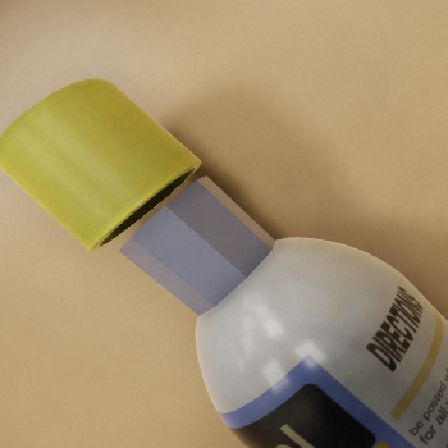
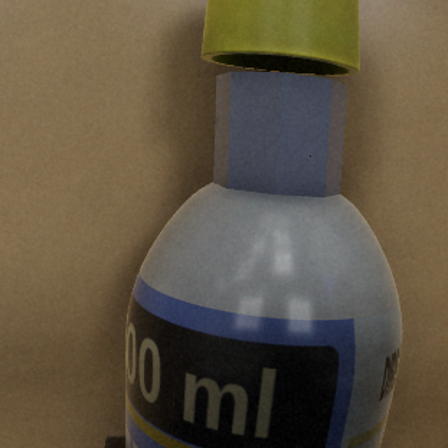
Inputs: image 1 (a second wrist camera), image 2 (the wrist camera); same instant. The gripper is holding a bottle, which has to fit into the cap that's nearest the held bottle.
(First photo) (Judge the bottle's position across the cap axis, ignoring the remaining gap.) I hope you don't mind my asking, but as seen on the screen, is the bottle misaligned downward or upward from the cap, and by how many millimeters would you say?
Upward, 1.4 mm

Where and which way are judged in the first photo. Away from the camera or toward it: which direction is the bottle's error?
Away from the camera.

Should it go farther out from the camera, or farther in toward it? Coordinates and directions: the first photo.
Farther in toward the camera, 0.9 mm.
